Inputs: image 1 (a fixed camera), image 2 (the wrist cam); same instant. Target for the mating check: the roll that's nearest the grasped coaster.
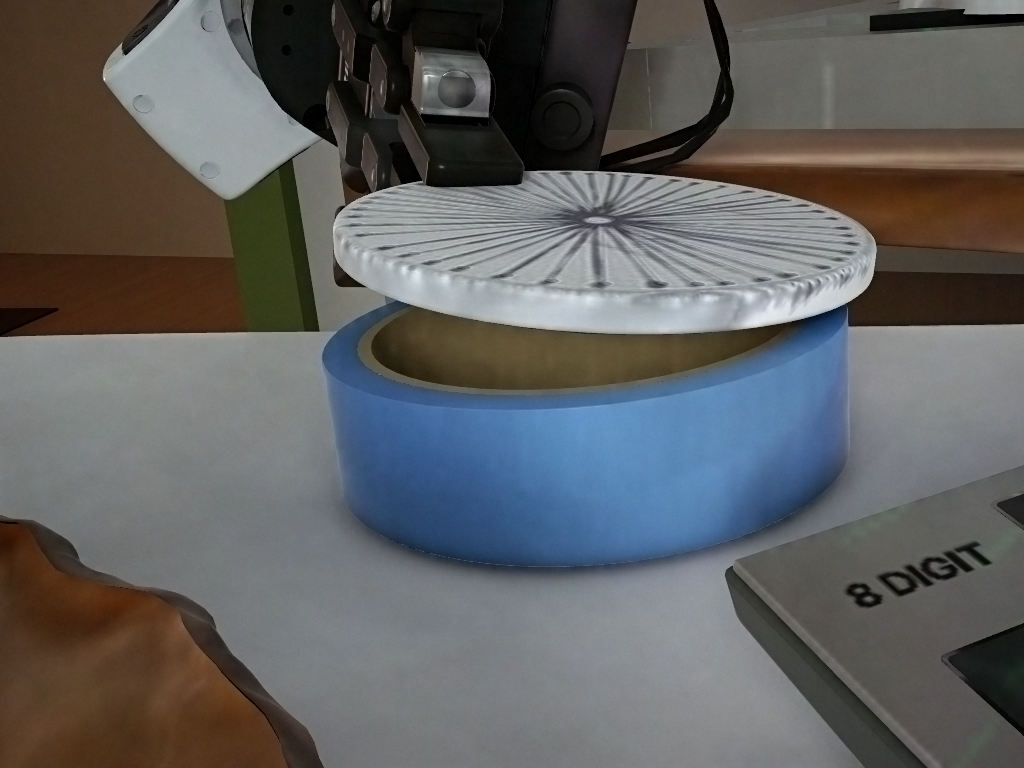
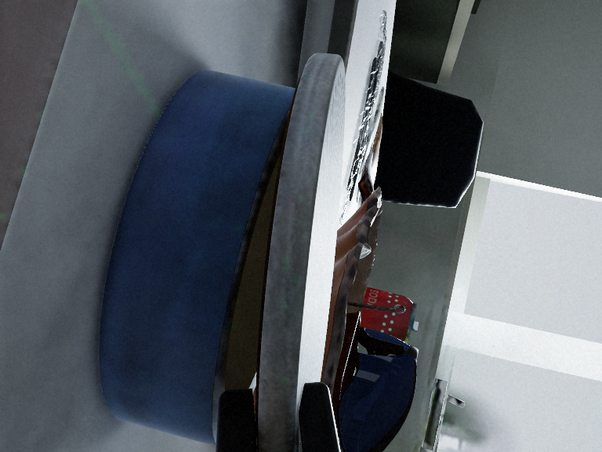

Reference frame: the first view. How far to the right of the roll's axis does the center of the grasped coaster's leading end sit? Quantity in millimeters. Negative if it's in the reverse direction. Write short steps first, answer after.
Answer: Leading end at (599, 257), roll at (580, 320)
Gap along the axis ≈ 7.9 mm
Pushed straight on, it lands at (603, 297)
Its miss has a component of 24.2 px right
Scale that way ≈ 5.22 px/mm
Offset = 24.2 / 5.22 = 4.6 mm
=> 4.6
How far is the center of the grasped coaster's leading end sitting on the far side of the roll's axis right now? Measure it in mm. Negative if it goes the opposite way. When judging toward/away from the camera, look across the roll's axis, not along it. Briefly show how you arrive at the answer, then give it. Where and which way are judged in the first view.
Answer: The first view: leading end at (599, 257), roll at (580, 320)
The second view: leading end at (293, 268), roll at (270, 267)
Let g be the gap along the axis, d the offset away from the first view's camera, and s the offset to the right in the first view
s ≈ 4.6 mm
In the first view it looks 11.8 mm out along the axis: 0.96 g + 0.27 d = 11.8
In the second view it looks 5.5 mm out along the axis: 0.99 g - 0.14 d - 0.03 s = 5.5
Solving: g = 7.9 mm, d = 15.6 mm
=> 15.6
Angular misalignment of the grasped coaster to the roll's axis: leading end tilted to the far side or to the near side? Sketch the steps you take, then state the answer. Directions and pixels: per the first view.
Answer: Leading end at (599, 257)
10 mm back along its center line: (602, 207)
If it were straight, that would be at (595, 207)
The difference has a component of 0.3 px to the near side
At about 0.94 px/mm, that's 0.3 / 0.94 = 0.3 mm
Its back end leans asin(0.3 / 10) = 2° that way, so its leading end points to the far side
=> Far side
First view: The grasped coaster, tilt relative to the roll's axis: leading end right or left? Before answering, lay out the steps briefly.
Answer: Leading end at (599, 257)
10 mm back along its center line: (602, 207)
If it were straight, that would be at (595, 207)
The difference has a component of 6.6 px right
At about 5.2 px/mm, that's 6.6 / 5.2 = 1.3 mm
Its back end leans asin(1.3 / 10) = 7° that way, so its leading end points left
=> Left
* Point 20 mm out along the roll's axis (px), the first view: (571, 213)
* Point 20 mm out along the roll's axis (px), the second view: (341, 285)
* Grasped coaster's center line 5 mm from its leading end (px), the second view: (313, 270)
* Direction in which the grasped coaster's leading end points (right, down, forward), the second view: [-0.99, -0.10, 0.10]
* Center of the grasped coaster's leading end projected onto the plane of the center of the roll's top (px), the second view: (262, 260)
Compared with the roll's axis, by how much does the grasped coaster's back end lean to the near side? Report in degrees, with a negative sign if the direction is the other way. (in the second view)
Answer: 0
